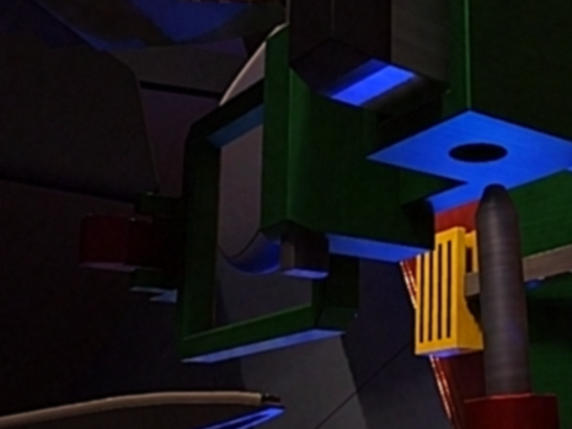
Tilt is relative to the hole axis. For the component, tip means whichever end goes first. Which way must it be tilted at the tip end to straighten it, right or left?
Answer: right
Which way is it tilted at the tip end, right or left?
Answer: left
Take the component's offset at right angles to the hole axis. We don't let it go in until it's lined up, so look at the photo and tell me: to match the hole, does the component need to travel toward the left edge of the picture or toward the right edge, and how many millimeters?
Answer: Toward the left edge, 2.2 mm
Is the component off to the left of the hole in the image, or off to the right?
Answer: It's off to the right.
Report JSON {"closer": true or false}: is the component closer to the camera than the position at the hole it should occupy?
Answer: {"closer": true}
